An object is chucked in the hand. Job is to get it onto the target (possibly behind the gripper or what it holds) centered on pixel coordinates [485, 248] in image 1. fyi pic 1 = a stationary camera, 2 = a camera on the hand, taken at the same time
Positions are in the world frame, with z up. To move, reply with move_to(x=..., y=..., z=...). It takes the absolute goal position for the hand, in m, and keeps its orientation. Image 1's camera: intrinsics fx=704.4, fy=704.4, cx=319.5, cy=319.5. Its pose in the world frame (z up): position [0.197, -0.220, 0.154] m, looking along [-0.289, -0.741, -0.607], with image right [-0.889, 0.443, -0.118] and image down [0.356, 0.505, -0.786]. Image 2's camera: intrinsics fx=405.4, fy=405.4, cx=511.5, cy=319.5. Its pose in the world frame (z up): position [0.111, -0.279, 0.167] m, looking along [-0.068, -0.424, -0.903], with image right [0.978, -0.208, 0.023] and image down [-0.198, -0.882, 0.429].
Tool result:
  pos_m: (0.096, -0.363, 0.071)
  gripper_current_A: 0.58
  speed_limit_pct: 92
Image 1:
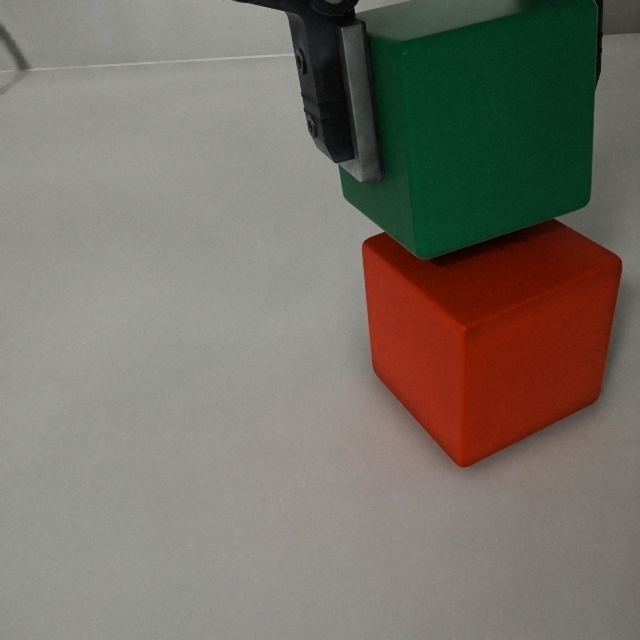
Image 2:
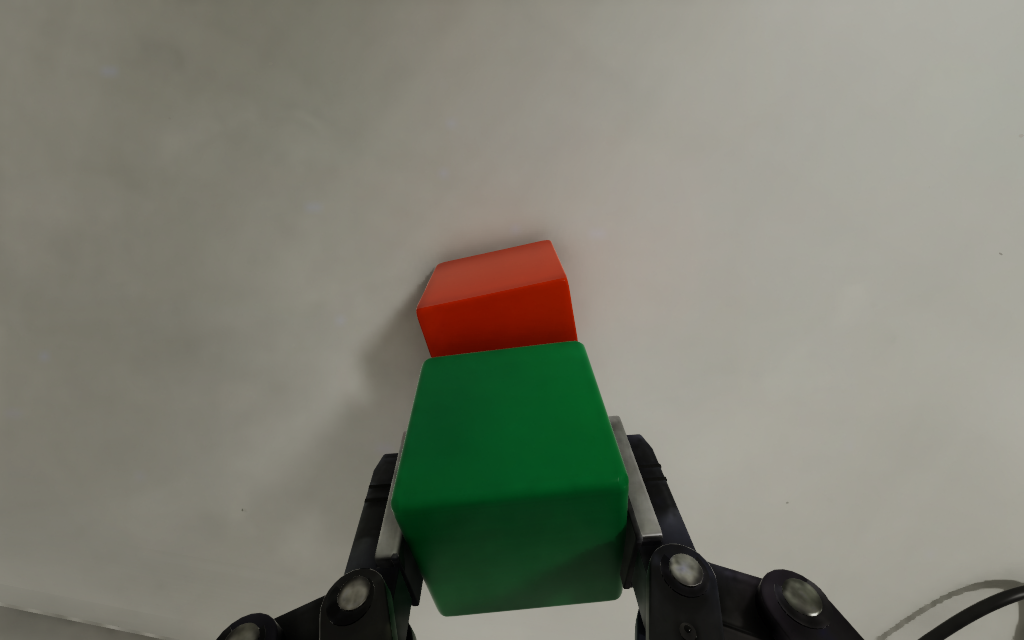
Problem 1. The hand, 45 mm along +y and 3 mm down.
move_to(x=0.096, y=-0.318, z=0.068)
